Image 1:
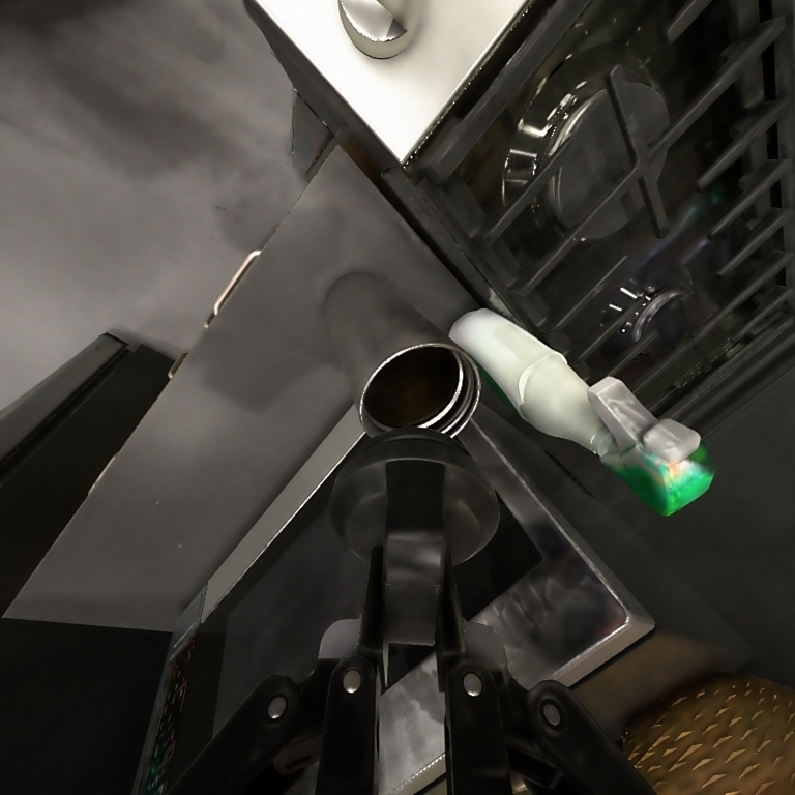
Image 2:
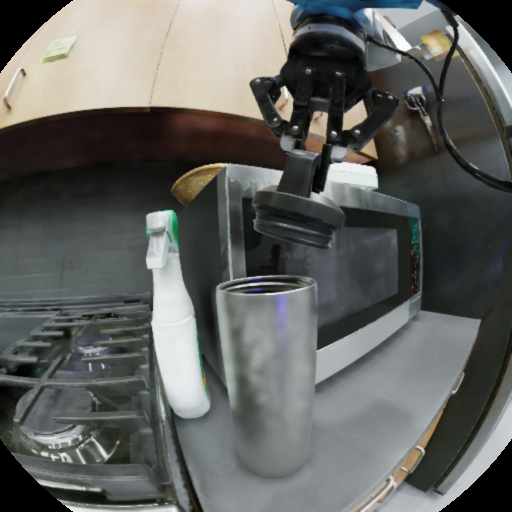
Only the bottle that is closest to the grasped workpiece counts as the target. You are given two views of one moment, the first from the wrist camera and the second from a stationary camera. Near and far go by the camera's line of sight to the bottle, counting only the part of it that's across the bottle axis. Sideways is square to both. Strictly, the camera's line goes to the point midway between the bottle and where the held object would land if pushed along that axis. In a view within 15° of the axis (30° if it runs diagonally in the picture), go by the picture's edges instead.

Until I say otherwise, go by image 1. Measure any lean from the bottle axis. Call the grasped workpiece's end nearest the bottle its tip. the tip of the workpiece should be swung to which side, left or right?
left
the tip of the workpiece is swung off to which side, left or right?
right
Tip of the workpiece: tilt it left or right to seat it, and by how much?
Left by 17.7°
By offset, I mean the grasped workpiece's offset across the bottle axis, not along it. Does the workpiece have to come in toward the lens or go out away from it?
in
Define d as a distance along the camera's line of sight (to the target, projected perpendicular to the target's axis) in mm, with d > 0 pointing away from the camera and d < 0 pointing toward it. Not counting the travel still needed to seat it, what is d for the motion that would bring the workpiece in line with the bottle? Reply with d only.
-12.5
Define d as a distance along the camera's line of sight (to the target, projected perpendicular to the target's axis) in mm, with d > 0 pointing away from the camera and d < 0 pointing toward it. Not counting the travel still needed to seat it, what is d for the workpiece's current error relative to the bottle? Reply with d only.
12.5
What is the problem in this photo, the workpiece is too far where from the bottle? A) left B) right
A
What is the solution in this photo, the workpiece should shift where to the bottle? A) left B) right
B
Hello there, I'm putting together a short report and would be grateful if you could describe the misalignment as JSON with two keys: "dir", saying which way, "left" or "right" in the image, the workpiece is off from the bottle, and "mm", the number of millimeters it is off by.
{"dir": "left", "mm": 23.3}
